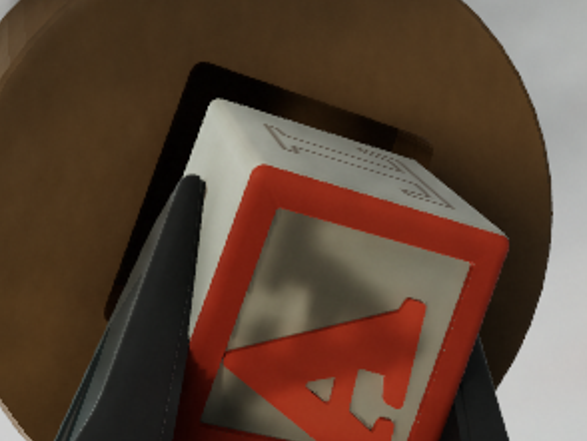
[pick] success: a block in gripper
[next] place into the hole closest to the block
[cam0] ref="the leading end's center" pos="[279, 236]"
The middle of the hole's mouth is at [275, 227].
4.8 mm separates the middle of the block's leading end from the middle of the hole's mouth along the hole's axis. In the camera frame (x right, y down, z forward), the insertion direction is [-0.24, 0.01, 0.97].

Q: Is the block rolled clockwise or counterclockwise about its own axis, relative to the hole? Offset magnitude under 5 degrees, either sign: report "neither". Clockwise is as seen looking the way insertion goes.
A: neither

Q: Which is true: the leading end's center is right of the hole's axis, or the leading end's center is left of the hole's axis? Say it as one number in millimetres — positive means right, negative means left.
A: -0.2

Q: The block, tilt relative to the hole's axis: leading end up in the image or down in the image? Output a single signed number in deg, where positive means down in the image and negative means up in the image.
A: -6

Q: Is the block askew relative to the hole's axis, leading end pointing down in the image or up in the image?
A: up

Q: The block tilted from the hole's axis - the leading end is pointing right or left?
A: left

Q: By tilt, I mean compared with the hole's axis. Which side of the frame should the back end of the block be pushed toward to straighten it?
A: Left
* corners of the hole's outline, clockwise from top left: [195, 58], [437, 140], [352, 391], [99, 323]
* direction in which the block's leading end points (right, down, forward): [-0.29, -0.10, 0.95]
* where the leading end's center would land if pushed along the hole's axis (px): [273, 227]
